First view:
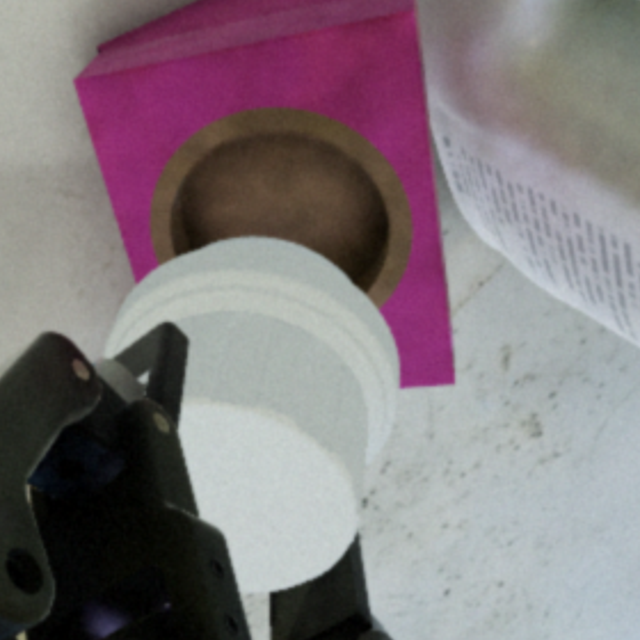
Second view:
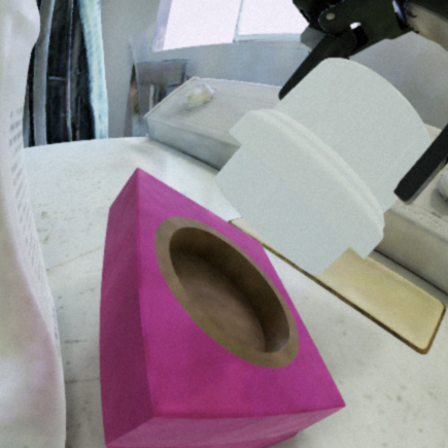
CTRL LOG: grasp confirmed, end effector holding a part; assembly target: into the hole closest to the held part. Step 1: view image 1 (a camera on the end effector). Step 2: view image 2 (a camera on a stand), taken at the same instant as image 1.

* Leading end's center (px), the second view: (269, 223)
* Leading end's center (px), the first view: (259, 331)
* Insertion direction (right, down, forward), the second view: [-0.68, 0.66, 0.33]
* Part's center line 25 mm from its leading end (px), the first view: (246, 390)
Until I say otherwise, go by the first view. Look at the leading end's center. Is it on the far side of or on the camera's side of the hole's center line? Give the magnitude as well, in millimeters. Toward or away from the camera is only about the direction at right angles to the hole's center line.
16.8 mm to the far side
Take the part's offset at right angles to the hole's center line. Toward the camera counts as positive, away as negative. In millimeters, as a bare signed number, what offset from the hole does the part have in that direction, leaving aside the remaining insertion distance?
-16.8
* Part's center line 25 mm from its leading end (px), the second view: (311, 178)
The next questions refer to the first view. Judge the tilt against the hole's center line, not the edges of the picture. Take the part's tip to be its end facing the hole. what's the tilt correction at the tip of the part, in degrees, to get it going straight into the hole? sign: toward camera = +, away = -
-2°
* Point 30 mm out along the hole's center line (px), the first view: (260, 290)
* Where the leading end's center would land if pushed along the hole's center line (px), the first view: (271, 288)
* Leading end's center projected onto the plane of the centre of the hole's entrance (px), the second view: (232, 260)
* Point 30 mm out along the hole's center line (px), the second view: (292, 230)
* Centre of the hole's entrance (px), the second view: (235, 284)
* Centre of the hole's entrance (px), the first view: (276, 235)
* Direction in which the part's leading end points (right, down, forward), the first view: [0.22, -0.60, 0.77]
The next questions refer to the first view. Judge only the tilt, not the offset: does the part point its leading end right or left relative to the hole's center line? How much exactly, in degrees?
1 degree left
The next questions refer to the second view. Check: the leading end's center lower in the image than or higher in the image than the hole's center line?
Higher
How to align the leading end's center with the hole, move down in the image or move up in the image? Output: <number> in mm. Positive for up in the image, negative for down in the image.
-7.8
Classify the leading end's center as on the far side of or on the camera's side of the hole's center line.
Far side
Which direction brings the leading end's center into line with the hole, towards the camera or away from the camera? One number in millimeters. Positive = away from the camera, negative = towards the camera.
-15.1
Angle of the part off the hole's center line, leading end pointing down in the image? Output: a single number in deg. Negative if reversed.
2
